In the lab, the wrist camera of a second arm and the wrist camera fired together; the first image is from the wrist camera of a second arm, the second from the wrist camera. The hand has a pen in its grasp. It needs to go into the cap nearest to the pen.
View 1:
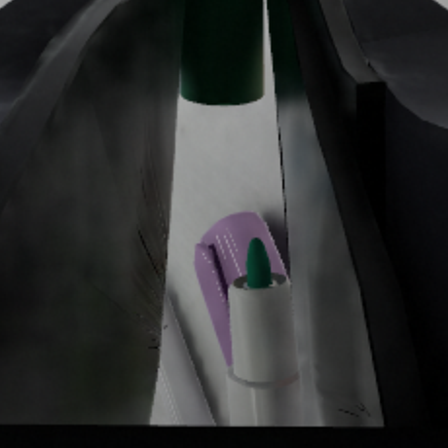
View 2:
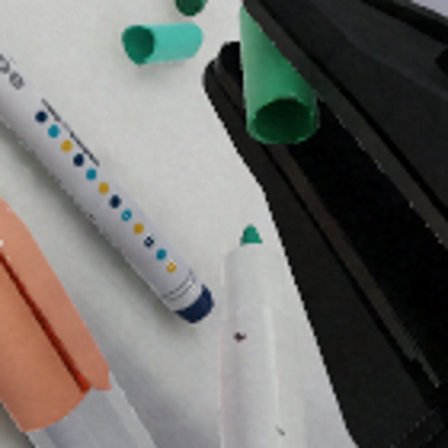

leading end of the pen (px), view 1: (255, 237)
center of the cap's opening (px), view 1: (222, 98)
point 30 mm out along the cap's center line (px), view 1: (221, 316)
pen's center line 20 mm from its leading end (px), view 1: (268, 382)
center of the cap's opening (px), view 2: (283, 121)
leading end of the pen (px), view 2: (250, 225)
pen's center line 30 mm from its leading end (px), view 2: (261, 399)
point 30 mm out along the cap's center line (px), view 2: (299, 260)
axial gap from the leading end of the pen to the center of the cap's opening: 20.8 mm
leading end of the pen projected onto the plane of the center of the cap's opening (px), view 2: (242, 132)
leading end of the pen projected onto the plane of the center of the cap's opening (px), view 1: (255, 92)

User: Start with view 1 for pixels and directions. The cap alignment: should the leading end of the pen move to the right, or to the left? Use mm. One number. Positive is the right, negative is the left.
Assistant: -4.8

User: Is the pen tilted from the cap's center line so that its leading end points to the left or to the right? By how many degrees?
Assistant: left, 5.2 degrees

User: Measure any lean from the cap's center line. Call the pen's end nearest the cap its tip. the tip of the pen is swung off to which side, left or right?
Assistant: left

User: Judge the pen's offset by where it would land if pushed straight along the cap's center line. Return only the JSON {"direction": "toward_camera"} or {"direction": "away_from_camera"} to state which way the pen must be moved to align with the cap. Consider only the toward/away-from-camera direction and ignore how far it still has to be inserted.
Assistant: {"direction": "toward_camera"}

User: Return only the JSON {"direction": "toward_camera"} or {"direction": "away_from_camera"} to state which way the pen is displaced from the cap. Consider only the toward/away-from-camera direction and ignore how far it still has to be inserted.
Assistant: {"direction": "away_from_camera"}

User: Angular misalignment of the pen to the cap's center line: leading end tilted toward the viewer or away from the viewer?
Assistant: away

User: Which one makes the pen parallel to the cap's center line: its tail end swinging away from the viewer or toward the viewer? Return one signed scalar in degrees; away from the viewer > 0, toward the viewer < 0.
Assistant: 2.5

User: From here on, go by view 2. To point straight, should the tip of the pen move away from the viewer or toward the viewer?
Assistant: away

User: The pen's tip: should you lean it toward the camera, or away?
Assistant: away
